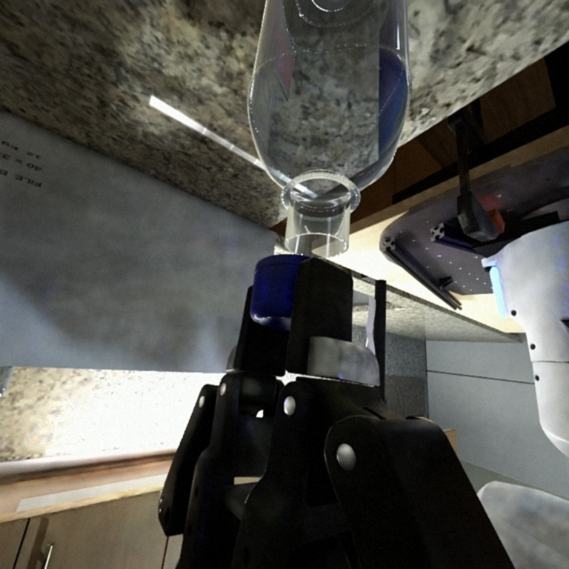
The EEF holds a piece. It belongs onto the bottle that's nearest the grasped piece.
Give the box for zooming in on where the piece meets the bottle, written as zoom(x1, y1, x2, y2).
zoom(220, 150, 420, 350)
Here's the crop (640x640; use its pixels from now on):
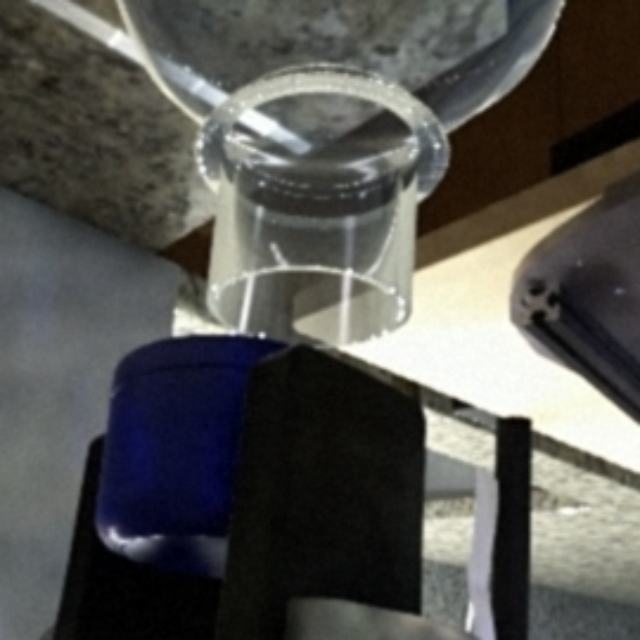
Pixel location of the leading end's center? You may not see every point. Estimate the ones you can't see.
(232, 388)
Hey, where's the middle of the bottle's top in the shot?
(307, 309)
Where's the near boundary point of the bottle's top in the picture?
(316, 261)
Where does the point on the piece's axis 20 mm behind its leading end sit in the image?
(219, 540)
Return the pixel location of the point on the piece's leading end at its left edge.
(115, 380)
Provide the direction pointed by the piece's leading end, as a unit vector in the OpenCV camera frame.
[0.09, -0.93, 0.36]
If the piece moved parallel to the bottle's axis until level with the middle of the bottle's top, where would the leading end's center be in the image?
(238, 323)
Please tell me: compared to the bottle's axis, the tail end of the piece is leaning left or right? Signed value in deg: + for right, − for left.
1
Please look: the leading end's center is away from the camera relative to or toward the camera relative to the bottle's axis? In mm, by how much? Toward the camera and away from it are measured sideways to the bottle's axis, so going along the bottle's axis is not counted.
away, 6 mm
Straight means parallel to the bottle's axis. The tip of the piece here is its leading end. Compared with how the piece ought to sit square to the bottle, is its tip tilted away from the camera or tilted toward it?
Away from the camera
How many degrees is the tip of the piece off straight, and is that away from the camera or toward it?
6°, away from the camera
